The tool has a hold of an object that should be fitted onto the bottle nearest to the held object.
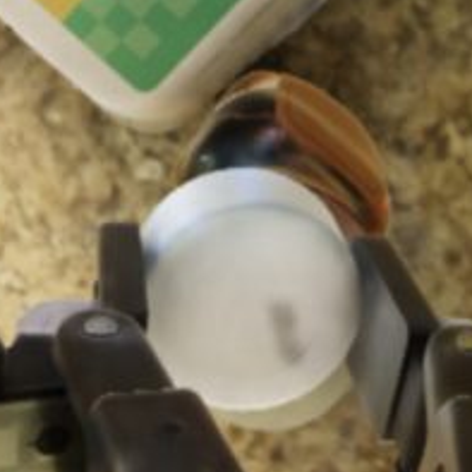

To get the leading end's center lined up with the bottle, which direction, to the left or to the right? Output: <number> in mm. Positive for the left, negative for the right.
-7.6
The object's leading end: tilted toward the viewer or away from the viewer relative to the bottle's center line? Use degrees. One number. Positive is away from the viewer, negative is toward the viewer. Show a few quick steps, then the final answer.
Leading end at [239, 272]
10 mm back along its center line: [245, 292]
If it were straight, that would be at [234, 297]
The difference has a component of 5.7 px toward the viewer
At about 4.9 px/mm, that's 5.7 / 4.9 = 1.2 mm
Its tail end leans asin(1.2 / 10) = 7° that way, so its leading end points away from the viewer
Final answer: 7
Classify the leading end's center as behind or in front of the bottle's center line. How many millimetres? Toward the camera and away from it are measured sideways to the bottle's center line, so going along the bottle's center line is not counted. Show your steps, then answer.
Leading end at [239, 272], bottle at [266, 362]
Gap along the axis ≈ 6.3 mm
Pushed straight on, it lands at [241, 257]
Its miss has a component of 100.1 px toward the viewer
Scale that way ≈ 4.35 px/mm
Offset = 100.1 / 4.35 = 23.0 mm
Final answer: In front, 23.0 mm
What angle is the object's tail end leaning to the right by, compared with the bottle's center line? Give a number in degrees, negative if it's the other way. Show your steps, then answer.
Leading end at [239, 272]
10 mm back along its center line: [245, 292]
If it were straight, that would be at [234, 297]
The difference has a component of 10.1 px to the right
At about 5.57 px/mm, that's 10.1 / 5.57 = 1.8 mm
Its tail end leans asin(1.8 / 10) = 10° that way, so its leading end points to the left
Final answer: 10
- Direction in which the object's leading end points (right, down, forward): [0.00, -0.29, 0.96]
